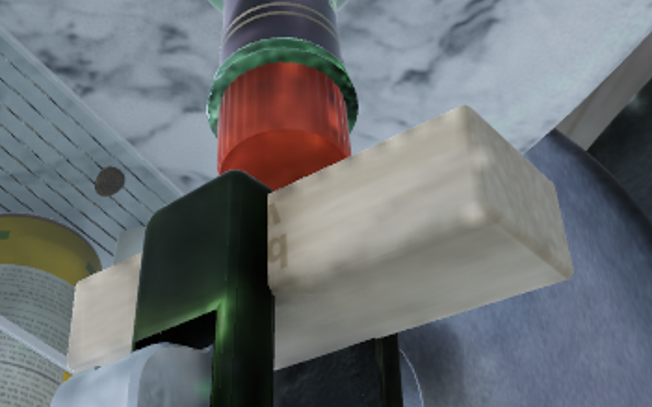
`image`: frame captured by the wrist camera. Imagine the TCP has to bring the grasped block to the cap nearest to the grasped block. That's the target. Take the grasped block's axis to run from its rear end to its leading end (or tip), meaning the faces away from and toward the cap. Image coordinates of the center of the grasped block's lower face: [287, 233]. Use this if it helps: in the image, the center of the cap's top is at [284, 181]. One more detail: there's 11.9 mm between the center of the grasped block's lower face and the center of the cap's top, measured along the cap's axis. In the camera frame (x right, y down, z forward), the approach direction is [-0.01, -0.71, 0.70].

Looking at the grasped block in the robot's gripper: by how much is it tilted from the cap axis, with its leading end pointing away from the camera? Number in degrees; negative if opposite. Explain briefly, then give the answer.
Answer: Leading end at [287, 233]
10 mm back along its center line: [289, 292]
If it were straight, that would be at [289, 285]
The difference has a component of 9.2 px further from the camera
At about 4.16 px/mm, that's 9.2 / 4.16 = 2.2 mm
Its rear end leans asin(2.2 / 10) = 13° that way, so its leading end points nearer to the camera
So: -13
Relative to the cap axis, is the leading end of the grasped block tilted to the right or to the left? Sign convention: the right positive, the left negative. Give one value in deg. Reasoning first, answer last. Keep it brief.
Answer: Leading end at [287, 233]
10 mm back along its center line: [289, 292]
If it were straight, that would be at [289, 285]
The difference has a component of 0.5 px to the right
At about 6.81 px/mm, that's 0.5 / 6.81 = 0.1 mm
Its rear end leans asin(0.1 / 10) = 1° that way, so its leading end points to the left
So: -1
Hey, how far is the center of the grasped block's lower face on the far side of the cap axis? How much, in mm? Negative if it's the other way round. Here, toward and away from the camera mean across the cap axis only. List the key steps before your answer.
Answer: Leading end at [287, 233], cap at [284, 181]
Gap along the axis ≈ 11.9 mm
Pushed straight on, it lands at [286, 179]
Its miss has a component of 1.6 px nearer to the camera
Scale that way ≈ 4.3 px/mm
Offset = 1.6 / 4.3 = 0.4 mm
So: -0.4
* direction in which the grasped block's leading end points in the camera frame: [-0.02, -0.85, 0.52]
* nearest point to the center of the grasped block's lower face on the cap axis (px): [285, 235]
